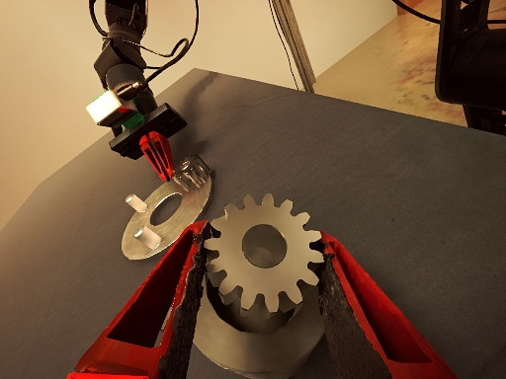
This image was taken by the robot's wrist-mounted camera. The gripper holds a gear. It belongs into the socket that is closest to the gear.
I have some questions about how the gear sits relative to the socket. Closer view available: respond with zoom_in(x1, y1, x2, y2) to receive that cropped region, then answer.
zoom_in(160, 179, 360, 379)
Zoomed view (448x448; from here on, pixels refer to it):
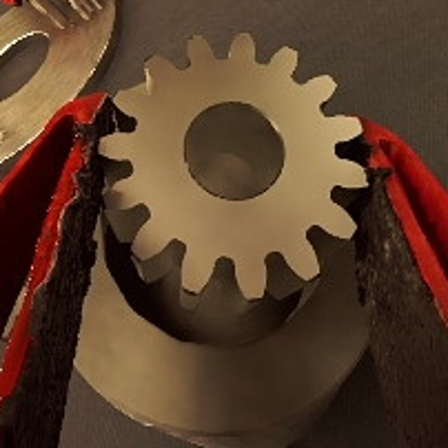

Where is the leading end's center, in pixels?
(222, 191)

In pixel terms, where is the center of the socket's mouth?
(215, 215)

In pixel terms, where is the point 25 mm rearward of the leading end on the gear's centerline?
(234, 149)

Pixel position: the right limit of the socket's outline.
(326, 254)

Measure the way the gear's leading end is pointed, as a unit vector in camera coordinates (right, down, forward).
[-0.05, 0.53, 0.84]

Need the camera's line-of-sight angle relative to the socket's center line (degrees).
19 degrees

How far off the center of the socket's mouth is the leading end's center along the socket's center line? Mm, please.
12 mm

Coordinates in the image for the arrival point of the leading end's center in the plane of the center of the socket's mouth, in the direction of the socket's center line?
(215, 212)

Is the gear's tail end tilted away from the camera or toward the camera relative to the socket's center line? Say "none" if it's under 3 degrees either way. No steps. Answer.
toward

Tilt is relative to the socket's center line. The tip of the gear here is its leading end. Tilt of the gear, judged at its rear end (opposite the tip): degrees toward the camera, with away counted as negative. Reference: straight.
6°
